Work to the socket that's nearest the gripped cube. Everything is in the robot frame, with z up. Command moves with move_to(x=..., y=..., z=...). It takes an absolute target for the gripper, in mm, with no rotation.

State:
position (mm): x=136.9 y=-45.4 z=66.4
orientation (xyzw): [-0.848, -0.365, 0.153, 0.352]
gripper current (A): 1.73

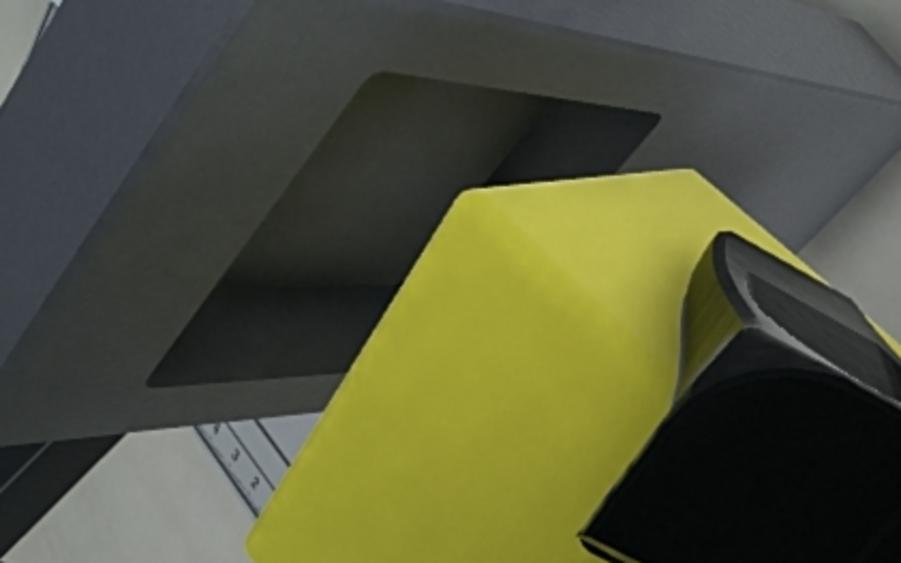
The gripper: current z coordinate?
66.4 mm
